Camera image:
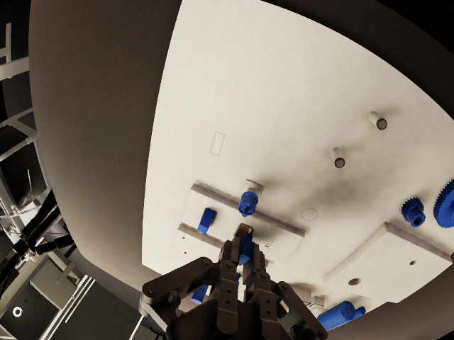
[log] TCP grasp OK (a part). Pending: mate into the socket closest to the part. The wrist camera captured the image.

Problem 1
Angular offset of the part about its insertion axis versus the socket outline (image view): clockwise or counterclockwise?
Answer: clockwise
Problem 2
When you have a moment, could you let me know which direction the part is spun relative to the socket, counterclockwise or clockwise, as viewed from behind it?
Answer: Clockwise
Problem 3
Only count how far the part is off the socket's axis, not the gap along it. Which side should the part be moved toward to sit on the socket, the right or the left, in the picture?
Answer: left
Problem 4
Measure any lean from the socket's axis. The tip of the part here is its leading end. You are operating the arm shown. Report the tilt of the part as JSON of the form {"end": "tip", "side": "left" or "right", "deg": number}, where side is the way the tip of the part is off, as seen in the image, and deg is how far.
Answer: {"end": "tip", "side": "left", "deg": 3.5}
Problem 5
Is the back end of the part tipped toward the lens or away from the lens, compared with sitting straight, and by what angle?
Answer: Away from the lens, 6.0°
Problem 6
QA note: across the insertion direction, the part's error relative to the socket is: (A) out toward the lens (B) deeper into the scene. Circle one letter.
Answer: B
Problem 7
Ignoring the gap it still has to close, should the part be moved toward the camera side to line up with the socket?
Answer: Yes
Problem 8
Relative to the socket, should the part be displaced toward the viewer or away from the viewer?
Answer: Toward the viewer
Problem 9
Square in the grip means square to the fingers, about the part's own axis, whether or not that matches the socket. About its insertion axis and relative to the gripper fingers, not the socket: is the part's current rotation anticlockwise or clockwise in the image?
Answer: clockwise
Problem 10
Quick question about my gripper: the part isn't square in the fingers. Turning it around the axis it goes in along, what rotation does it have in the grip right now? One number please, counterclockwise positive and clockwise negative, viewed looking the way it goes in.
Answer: -14.0°
